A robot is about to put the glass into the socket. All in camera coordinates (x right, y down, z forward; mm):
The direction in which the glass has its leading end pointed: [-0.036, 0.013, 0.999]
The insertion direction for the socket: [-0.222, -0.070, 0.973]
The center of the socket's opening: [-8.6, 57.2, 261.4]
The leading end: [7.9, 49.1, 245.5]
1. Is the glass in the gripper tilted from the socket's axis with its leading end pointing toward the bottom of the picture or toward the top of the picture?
down
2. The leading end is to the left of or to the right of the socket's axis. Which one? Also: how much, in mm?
right, 12.7 mm
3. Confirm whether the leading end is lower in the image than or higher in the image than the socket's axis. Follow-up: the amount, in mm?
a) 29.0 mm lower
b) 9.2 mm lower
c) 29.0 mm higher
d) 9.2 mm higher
d
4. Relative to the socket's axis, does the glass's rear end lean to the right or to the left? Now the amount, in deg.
left, 11°
